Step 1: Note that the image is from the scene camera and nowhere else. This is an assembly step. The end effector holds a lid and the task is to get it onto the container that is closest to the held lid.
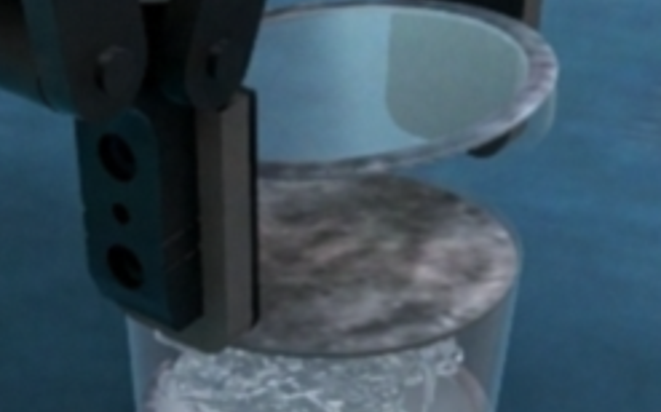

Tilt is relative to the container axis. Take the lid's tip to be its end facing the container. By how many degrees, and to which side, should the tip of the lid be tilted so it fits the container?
5° to the left
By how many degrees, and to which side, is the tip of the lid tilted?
5° to the right
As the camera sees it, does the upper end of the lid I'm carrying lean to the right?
No
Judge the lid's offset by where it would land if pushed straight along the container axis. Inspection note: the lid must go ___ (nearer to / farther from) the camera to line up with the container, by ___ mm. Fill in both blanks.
Nearer to, 3.6 mm
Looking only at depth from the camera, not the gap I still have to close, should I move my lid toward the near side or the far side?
Toward the near side.
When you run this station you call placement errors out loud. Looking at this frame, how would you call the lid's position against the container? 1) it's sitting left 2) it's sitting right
2
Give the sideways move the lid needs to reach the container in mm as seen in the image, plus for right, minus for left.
-1.5 mm
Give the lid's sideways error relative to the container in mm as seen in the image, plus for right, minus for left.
+1.5 mm
